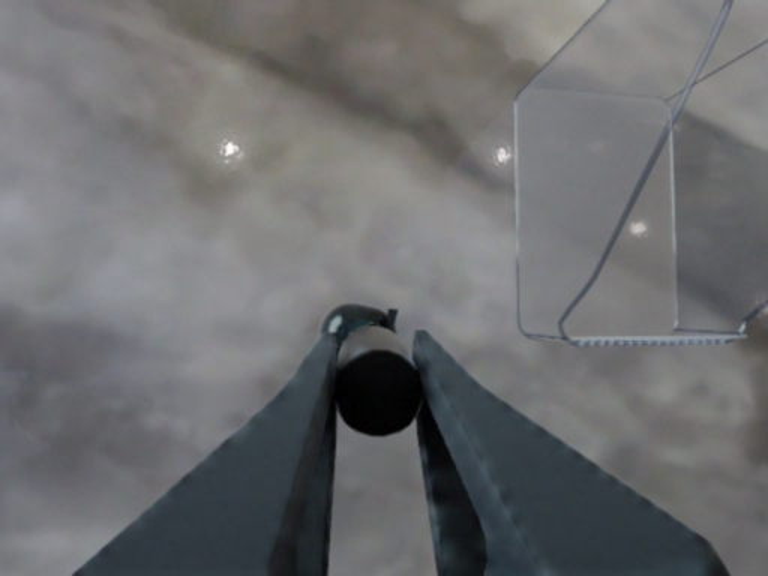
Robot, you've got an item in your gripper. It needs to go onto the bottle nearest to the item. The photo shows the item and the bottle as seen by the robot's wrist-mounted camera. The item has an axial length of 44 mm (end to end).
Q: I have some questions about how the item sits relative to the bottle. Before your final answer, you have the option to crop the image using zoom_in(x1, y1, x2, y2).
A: zoom_in(300, 300, 450, 450)
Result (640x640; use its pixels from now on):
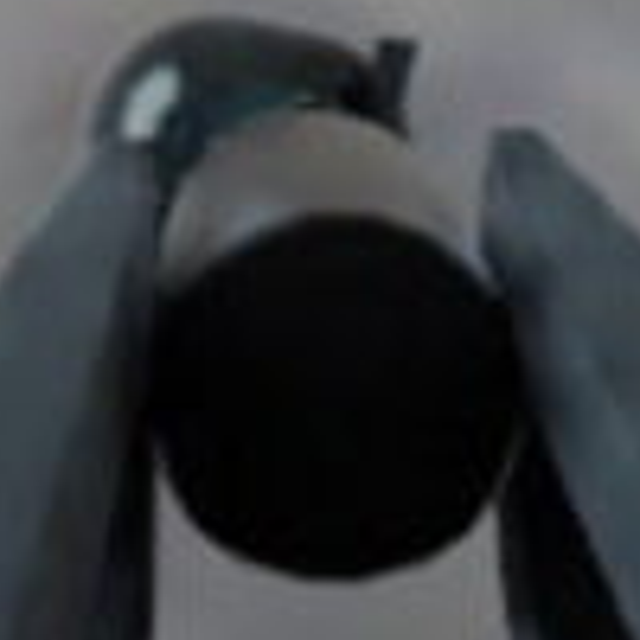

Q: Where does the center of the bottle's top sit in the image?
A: (324, 207)

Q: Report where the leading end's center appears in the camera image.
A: (311, 255)

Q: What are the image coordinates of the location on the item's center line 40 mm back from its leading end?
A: (334, 383)

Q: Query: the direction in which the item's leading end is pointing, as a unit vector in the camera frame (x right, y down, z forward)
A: [-0.05, -0.01, 1.00]

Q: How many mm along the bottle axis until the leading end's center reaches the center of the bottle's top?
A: Unclear when looking along the axis: about 0 to 6 mm. A look from the side would settle it.

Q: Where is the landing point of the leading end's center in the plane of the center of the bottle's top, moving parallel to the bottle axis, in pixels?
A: (305, 250)

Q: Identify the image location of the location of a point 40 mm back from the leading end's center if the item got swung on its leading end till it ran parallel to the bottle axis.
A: (414, 341)

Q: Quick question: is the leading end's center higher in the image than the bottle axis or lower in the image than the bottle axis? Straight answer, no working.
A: lower

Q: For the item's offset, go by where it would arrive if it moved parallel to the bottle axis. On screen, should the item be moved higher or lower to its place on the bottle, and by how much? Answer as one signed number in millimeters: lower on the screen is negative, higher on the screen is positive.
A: +3.0 mm

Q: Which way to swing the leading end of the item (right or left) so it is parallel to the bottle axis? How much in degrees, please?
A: left, 6°

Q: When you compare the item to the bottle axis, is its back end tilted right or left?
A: left

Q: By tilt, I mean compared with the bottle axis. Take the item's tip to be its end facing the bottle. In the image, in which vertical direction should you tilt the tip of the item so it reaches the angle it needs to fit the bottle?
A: Down
